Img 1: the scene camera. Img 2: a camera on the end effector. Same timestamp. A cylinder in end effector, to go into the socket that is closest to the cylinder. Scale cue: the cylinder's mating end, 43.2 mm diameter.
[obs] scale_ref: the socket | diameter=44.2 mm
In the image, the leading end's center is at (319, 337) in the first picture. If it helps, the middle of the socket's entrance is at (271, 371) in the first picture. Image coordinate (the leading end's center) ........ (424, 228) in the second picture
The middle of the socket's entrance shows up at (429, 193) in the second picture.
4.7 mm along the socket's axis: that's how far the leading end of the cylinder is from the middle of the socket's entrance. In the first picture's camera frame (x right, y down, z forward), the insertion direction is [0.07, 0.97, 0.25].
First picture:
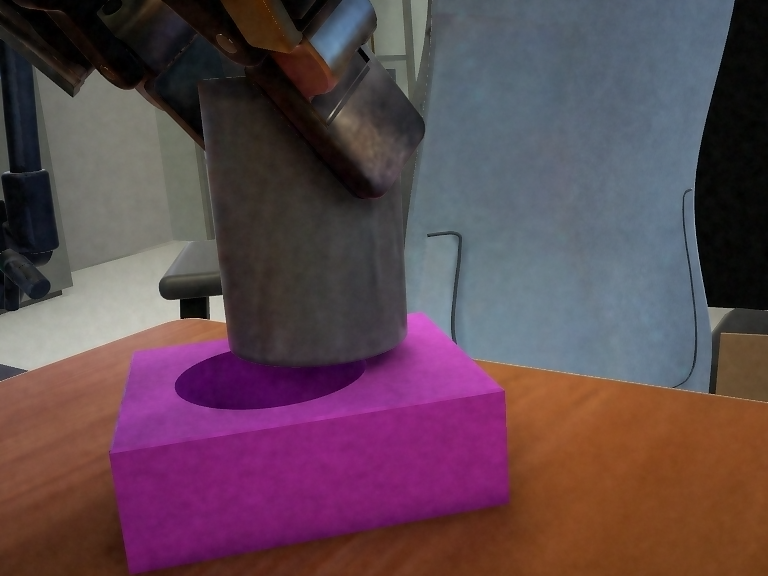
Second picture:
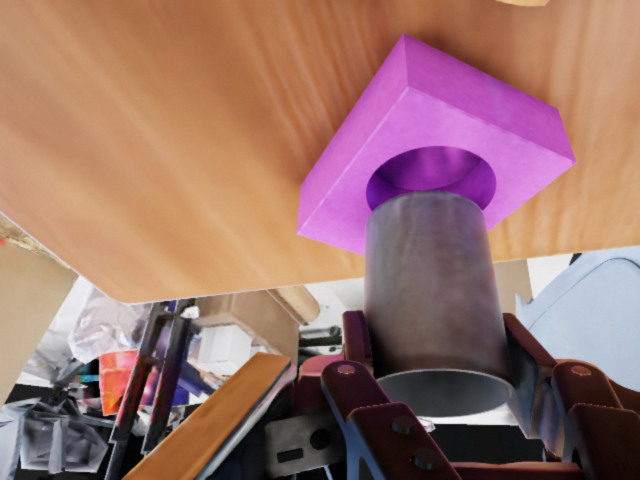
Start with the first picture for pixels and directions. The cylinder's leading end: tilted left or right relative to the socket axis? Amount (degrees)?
Left, 1°
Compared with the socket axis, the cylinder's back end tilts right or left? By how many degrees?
Right, 1°
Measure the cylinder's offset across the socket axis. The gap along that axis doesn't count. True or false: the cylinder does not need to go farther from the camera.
True
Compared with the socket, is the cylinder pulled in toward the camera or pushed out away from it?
Pushed out
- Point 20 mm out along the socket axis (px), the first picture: (262, 288)
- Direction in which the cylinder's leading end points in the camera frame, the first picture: [0.06, 0.97, 0.24]
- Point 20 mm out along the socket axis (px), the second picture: (434, 239)
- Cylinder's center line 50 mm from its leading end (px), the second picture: (434, 358)
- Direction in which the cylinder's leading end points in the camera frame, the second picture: [0.06, -0.82, 0.57]
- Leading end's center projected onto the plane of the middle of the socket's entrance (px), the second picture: (423, 217)
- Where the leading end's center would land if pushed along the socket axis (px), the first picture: (320, 356)
